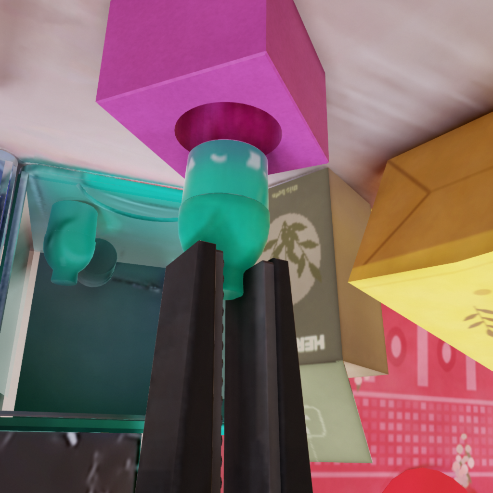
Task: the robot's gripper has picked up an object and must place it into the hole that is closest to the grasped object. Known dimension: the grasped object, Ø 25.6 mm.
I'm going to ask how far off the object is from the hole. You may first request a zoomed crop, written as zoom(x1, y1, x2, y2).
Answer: zoom(100, 50, 350, 300)
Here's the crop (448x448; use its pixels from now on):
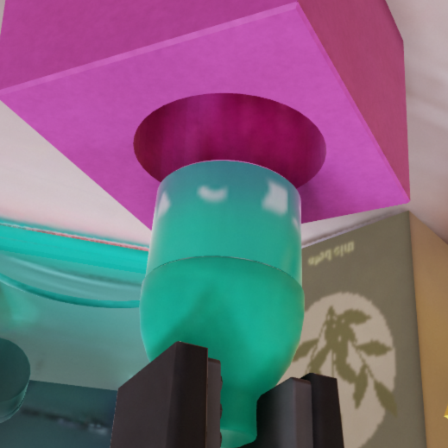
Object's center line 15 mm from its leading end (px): (224, 279)
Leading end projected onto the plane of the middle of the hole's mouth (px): (230, 161)
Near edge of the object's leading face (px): (230, 157)

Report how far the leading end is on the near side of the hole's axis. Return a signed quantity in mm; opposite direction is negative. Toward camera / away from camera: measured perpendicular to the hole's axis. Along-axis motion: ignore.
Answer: -3
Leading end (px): (229, 196)
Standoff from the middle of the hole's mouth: 7 mm

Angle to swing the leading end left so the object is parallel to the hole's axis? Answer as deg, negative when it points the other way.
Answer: 1.4
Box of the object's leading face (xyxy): [157, 157, 300, 230]
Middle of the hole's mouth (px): (230, 152)
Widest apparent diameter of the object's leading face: 144 px
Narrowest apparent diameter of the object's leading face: 73 px
